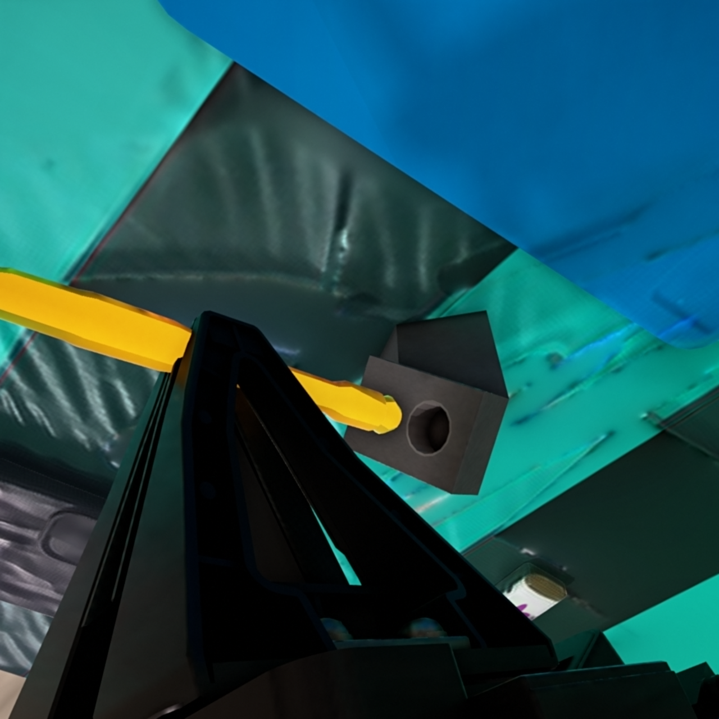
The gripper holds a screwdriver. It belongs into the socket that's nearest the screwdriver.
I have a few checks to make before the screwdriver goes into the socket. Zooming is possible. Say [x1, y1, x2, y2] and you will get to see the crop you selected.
[310, 340, 500, 530]
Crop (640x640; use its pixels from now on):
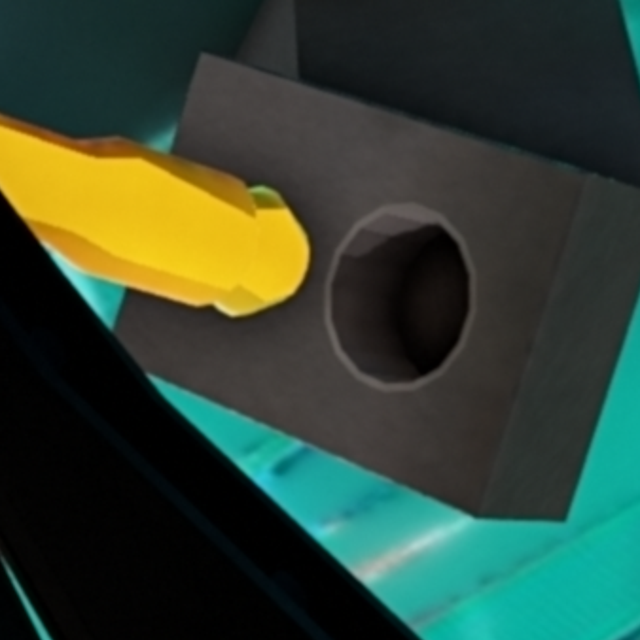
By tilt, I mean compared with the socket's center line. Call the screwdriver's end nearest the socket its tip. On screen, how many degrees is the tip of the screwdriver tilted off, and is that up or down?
5°, down
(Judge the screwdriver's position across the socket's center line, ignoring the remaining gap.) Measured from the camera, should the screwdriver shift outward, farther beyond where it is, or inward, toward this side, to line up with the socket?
Inward
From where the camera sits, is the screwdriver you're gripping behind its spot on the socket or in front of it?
Behind
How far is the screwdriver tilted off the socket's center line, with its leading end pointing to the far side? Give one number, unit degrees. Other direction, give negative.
-13
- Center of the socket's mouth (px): (398, 296)
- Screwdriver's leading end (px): (281, 261)
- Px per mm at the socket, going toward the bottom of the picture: 13.4
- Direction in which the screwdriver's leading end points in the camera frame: [0.72, 0.27, 0.64]
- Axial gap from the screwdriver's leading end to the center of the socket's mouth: 10 mm
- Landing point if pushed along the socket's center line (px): (349, 274)
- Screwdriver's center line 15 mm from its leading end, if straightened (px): (163, 238)
